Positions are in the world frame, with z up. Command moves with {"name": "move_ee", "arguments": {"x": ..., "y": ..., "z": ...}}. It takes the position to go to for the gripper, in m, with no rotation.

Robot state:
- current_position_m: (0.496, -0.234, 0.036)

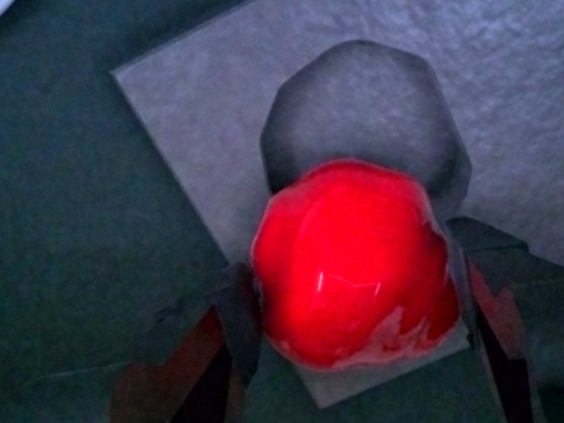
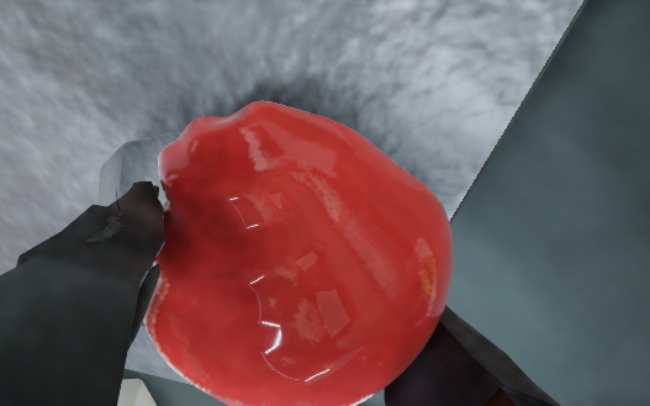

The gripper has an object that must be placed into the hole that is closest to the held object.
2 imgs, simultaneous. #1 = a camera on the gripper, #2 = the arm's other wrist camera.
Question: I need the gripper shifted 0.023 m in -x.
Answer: {"name": "move_ee", "arguments": {"x": 0.473, "y": -0.234, "z": 0.036}}
